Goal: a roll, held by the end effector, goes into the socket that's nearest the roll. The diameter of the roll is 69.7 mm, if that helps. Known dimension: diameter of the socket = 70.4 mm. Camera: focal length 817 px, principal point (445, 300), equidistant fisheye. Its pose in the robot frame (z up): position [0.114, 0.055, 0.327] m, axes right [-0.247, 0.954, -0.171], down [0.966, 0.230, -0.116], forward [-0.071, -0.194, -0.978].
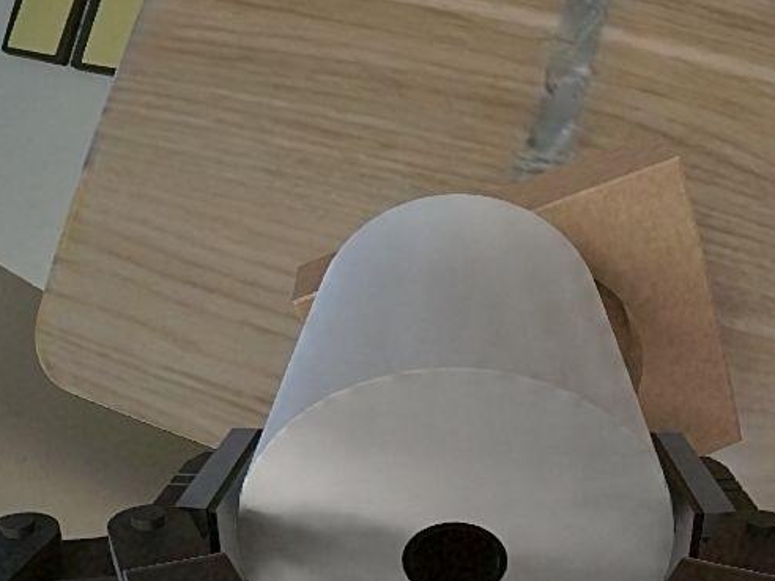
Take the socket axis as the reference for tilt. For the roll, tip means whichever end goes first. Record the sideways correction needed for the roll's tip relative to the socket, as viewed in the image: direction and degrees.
Left, 6.4°

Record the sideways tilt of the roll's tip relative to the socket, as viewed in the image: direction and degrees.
Right, 6.4°

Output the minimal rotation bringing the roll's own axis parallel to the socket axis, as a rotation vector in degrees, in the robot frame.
[-6, -1, 3]

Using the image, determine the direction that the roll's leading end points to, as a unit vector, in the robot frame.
[-0.47, -0.25, -0.85]

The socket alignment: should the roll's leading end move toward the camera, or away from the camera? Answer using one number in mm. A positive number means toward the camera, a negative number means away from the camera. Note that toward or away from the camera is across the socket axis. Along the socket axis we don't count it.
-35.6

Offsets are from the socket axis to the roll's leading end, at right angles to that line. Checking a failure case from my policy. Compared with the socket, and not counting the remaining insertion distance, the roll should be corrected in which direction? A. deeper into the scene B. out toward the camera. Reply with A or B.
A

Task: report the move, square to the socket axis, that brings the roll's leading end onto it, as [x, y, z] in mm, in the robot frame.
[18.5, 26.0, -21.2]

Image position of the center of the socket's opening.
(528, 377)

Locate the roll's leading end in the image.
(458, 332)

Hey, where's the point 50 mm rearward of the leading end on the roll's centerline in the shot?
(456, 451)

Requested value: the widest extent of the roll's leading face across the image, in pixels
287 px

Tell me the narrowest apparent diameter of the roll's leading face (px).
257 px

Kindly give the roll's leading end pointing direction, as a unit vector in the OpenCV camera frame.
[0.02, -0.41, 0.91]

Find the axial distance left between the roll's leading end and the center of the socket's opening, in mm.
28.2 mm

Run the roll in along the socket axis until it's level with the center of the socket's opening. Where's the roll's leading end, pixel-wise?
(446, 286)

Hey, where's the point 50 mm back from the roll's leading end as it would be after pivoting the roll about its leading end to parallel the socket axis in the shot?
(487, 450)
